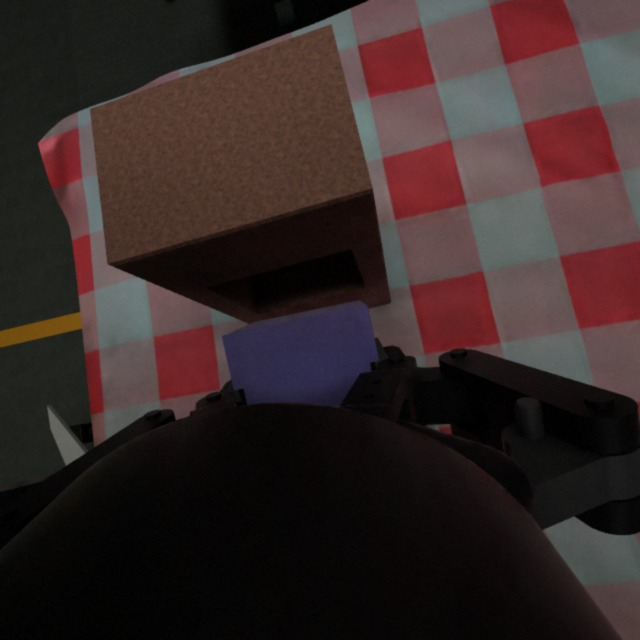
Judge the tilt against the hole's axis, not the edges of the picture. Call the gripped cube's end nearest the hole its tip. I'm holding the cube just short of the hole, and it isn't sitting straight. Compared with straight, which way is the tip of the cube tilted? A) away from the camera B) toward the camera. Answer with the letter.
B
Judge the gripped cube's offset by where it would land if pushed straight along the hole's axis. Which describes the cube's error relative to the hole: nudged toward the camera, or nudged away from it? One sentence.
It's nudged toward the camera.
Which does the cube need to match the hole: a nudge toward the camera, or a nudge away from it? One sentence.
It needs a nudge away from the camera.
